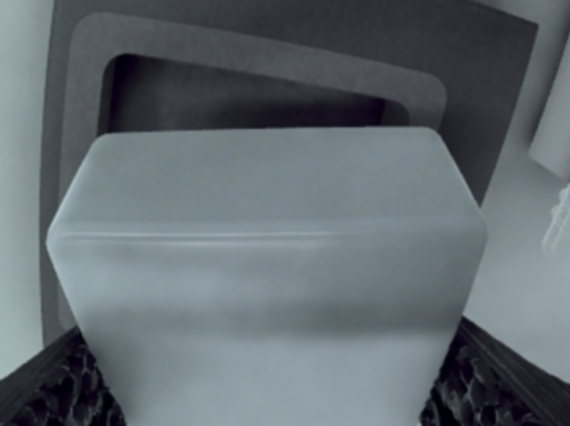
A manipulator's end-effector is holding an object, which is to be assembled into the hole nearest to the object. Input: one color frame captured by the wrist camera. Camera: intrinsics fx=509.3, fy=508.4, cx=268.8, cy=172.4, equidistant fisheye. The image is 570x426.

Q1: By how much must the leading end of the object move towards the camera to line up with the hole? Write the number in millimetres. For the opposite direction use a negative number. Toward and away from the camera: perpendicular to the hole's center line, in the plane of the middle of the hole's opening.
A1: +5.7

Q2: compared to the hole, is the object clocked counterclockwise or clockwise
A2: counterclockwise

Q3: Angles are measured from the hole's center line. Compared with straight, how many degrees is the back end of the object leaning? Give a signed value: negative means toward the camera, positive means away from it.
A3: +10°

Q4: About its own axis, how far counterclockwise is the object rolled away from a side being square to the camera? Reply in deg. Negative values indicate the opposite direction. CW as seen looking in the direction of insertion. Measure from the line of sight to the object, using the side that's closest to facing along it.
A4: +1

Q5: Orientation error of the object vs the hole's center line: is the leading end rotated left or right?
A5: right

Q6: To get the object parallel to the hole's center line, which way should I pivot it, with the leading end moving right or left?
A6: left

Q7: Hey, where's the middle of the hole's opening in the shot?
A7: (238, 220)

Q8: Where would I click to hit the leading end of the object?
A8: (269, 263)

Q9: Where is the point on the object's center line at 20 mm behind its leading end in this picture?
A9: (270, 347)

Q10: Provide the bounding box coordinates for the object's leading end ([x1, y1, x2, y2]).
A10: [86, 125, 446, 351]

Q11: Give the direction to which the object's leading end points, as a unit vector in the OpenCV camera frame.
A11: [-0.01, -0.56, 0.83]

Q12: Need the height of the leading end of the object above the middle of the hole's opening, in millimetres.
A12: 9.1 mm

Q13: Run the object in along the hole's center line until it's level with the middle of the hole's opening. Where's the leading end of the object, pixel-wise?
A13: (263, 239)

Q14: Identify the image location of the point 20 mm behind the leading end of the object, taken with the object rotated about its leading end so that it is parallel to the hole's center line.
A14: (285, 329)

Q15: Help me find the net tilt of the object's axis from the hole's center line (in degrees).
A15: 13 deg
